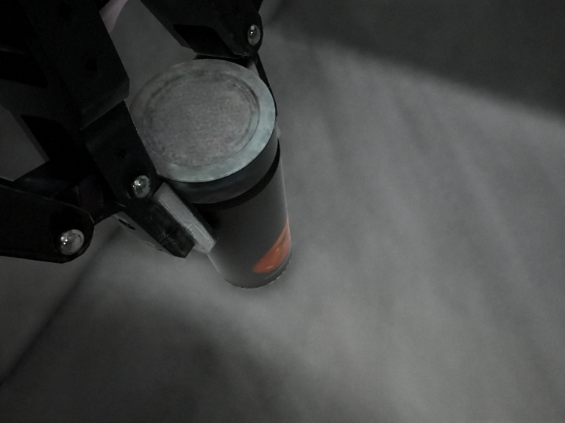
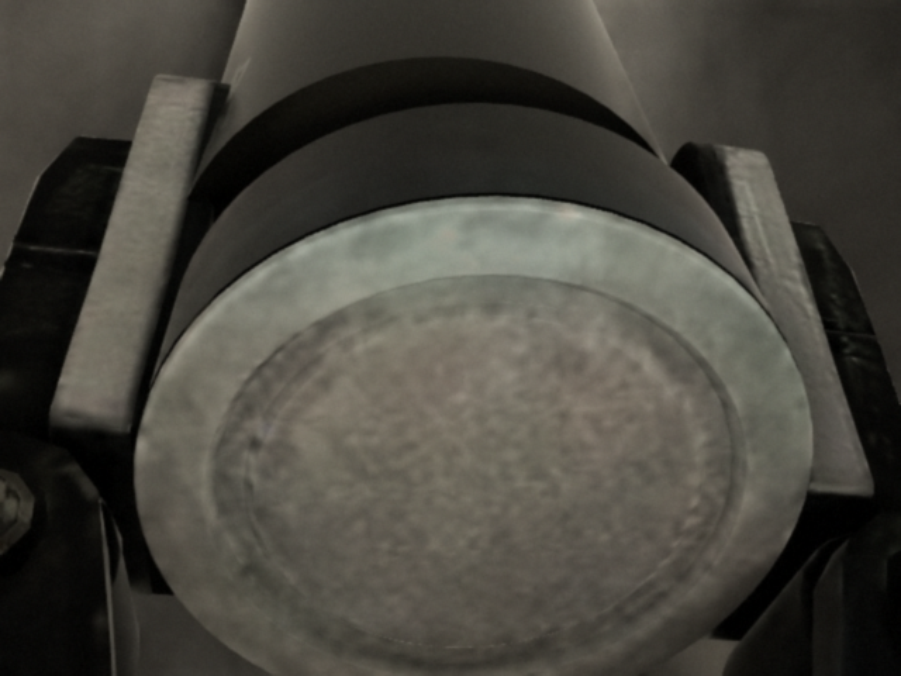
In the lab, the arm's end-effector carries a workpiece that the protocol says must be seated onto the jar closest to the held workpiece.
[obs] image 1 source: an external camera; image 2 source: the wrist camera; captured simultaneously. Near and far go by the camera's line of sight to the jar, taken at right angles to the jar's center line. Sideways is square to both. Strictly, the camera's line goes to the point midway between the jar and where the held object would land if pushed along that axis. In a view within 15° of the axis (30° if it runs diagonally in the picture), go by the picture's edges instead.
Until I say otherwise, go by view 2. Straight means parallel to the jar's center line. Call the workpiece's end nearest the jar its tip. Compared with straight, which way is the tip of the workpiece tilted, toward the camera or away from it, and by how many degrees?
Away from the camera, 2°

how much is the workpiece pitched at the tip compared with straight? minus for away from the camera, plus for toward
-2°

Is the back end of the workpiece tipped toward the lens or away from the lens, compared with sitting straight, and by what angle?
Toward the lens, 2°

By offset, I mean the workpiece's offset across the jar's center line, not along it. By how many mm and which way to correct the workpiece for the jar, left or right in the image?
1.7 mm left
